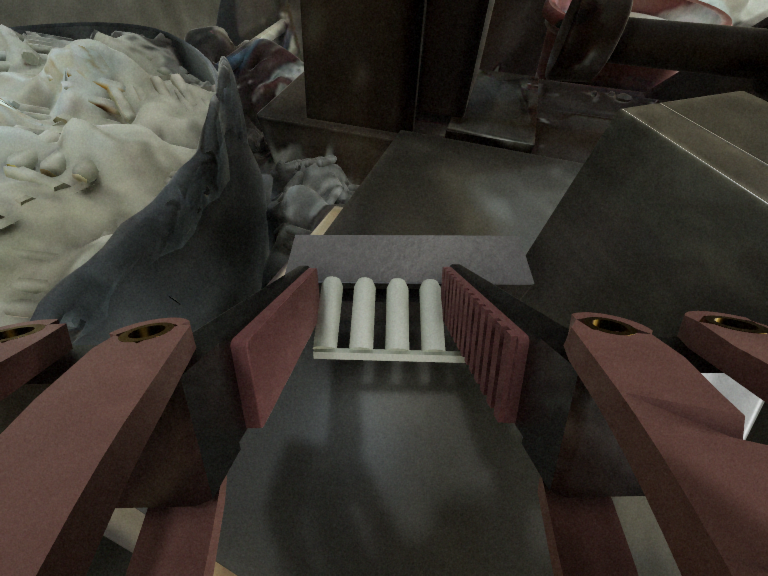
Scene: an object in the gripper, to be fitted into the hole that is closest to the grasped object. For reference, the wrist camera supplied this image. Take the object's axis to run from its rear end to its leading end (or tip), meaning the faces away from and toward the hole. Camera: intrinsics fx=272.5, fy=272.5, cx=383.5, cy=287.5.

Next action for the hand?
Tilt the object's rear end 6° nearer to the camera, pivoting on its leading end. Move the object 14.2 mm further from the camera. Then slide it straight in.

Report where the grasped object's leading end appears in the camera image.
[381, 281]

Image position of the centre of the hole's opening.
[380, 295]

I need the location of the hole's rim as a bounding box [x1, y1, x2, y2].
[324, 288, 436, 302]

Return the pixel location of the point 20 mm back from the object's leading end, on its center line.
[379, 329]

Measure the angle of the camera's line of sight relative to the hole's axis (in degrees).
60

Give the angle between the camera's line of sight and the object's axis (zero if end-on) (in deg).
63

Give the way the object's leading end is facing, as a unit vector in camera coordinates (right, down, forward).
[0.03, -0.90, 0.43]

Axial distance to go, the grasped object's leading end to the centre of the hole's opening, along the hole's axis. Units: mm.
1.6 mm

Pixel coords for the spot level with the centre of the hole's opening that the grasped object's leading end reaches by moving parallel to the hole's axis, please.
[381, 277]
